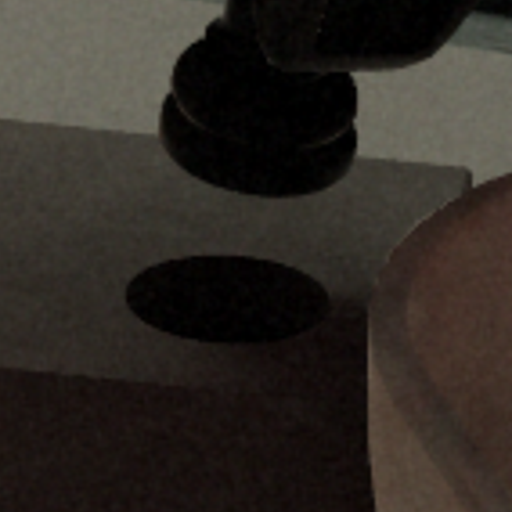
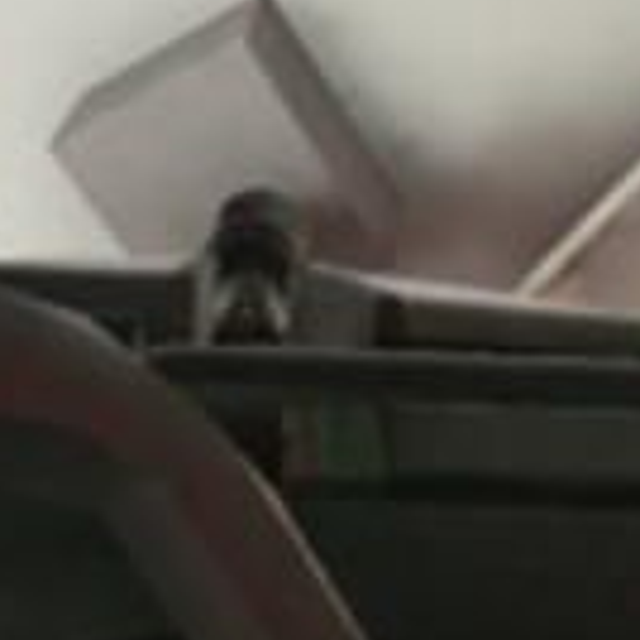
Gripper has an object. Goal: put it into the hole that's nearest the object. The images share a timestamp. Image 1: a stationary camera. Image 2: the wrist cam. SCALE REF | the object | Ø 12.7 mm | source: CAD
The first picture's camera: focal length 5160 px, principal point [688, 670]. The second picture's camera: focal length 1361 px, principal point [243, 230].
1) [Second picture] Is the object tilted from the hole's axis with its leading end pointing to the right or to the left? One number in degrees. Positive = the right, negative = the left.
-8
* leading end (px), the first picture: [255, 150]
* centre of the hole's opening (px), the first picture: [228, 298]
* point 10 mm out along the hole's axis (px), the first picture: [234, 157]
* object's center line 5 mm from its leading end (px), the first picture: [266, 82]
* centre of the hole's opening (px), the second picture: [263, 231]
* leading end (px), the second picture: [251, 255]
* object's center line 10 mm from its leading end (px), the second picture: [249, 298]
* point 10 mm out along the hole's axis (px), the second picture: [251, 269]
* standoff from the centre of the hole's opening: 9.9 mm
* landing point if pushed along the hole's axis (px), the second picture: [263, 218]
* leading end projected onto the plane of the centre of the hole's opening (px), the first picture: [249, 289]
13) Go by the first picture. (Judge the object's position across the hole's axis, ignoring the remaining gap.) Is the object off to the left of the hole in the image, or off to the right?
It's off to the right.
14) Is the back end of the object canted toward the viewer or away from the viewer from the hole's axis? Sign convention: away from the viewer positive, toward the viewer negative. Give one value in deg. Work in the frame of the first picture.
-5
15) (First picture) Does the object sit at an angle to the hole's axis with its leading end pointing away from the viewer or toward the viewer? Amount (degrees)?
away, 5°
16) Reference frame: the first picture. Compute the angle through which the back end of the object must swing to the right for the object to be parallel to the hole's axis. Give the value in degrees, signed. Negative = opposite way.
-6
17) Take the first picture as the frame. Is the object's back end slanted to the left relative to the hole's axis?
no
